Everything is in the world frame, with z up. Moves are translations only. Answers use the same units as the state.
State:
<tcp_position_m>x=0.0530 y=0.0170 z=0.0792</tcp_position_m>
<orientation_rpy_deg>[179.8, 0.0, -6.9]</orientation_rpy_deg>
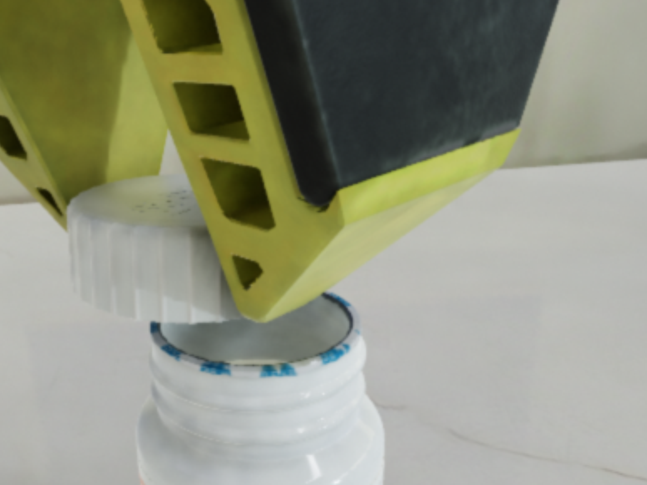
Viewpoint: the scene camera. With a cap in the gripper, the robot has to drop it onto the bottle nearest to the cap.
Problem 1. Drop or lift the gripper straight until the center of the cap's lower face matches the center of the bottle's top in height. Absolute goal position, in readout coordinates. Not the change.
x=0.0530 y=0.0170 z=0.0750

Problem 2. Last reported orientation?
[179.8, 0.0, -6.9]

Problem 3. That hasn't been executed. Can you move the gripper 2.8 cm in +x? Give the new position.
x=0.0810 y=0.0170 z=0.0792
